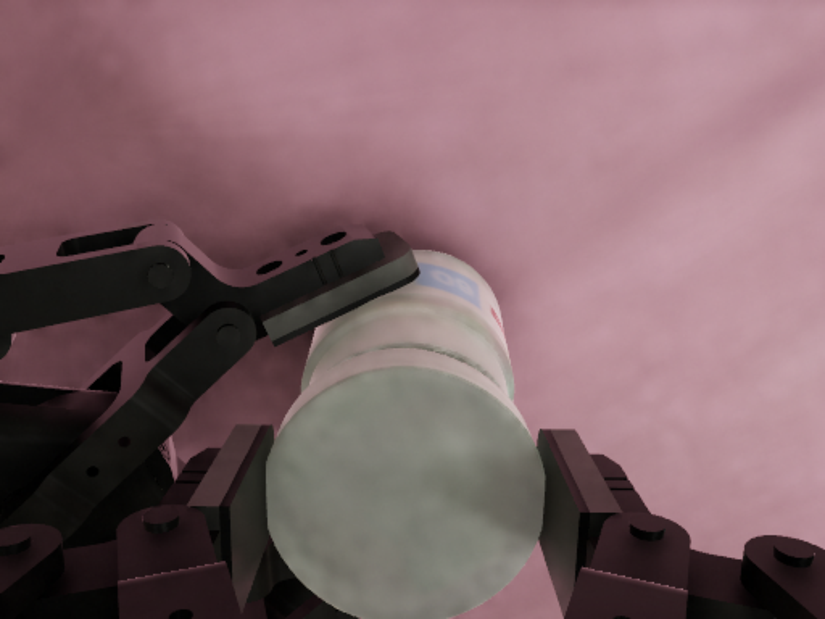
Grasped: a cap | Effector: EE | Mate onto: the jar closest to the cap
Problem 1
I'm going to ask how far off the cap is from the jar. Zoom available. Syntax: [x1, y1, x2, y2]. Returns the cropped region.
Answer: [300, 209, 710, 619]
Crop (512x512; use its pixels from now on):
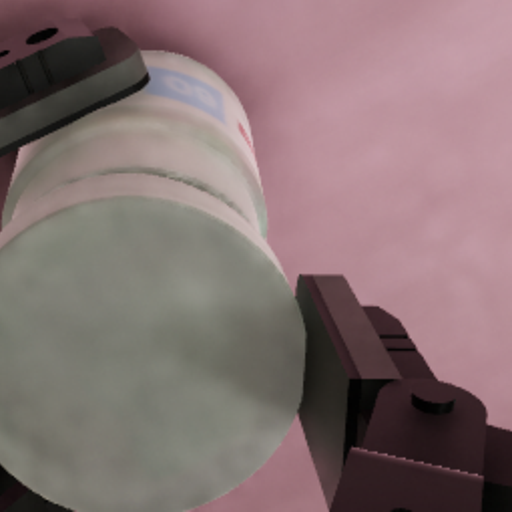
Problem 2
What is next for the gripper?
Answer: Tilt the cap's tail end 13 degrees away from the viewer, pivoting on its leading end. Move the cap 3.6 mm toward the viewer. Then slide it straight on.
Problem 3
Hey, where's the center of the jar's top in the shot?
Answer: [131, 280]
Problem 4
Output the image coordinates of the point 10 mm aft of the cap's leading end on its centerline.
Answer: [128, 356]
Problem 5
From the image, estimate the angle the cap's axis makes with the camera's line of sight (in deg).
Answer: 26
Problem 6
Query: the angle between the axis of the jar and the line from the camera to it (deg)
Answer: 37
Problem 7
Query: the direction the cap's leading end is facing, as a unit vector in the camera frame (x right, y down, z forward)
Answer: [0.01, -0.24, 0.97]
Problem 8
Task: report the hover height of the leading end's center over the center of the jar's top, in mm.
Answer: 8.3
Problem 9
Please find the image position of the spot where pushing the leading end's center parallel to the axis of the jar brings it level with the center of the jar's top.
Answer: [130, 297]
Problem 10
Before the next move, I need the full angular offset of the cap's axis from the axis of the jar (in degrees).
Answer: 13
